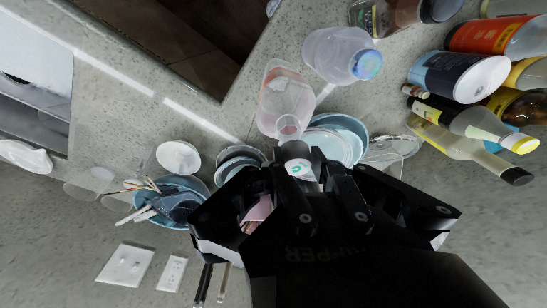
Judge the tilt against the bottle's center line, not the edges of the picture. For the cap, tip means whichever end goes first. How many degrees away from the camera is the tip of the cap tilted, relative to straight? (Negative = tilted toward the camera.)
-13°
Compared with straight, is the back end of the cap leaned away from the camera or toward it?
Away from the camera
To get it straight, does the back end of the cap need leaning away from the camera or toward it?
Toward the camera
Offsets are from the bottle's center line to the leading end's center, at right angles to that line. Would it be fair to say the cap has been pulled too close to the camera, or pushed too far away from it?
pushed
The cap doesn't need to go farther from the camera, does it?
No, it doesn't.
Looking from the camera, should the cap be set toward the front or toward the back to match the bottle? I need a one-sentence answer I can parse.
It should be set toward the front.
